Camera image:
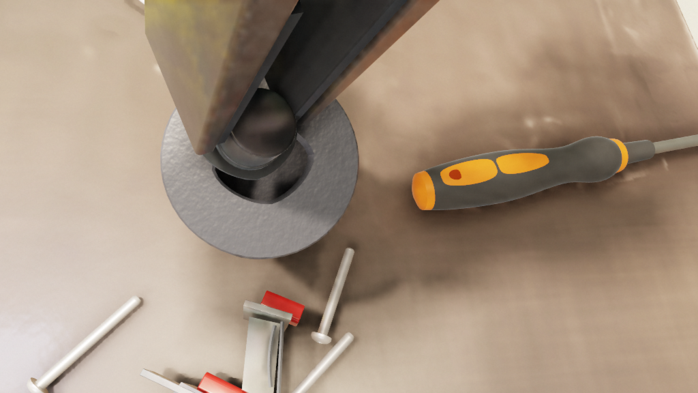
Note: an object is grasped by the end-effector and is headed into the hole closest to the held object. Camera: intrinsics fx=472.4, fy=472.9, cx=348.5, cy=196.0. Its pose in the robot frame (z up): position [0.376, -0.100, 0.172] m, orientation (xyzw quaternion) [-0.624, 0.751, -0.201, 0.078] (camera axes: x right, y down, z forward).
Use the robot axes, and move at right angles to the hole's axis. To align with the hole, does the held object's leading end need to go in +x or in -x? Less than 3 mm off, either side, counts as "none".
-x
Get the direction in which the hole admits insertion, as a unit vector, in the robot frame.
[0.46, 0.00, -0.89]
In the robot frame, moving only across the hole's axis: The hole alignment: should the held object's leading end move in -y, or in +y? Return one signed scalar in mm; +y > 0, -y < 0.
-3.4
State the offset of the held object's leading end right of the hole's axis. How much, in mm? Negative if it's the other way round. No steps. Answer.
-4.2
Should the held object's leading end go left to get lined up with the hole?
No
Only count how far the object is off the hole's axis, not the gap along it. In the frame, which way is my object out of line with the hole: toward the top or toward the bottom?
top
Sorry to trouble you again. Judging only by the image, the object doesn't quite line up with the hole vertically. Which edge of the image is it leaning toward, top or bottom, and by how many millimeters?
Top, 5.8 mm
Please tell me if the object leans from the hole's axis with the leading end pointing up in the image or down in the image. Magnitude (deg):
10 deg down
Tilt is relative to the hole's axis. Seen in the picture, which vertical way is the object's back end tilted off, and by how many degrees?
Up, 10°
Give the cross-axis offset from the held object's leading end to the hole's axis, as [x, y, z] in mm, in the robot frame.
[-5.6, -3.4, -2.9]
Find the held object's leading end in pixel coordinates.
[247, 137]
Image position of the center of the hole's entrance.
[264, 161]
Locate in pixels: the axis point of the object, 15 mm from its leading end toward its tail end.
[264, 120]
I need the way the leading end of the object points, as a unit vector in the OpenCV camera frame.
[-0.43, 0.12, 0.89]
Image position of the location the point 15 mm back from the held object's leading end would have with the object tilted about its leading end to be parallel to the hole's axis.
[248, 132]
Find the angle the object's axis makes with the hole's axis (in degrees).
17
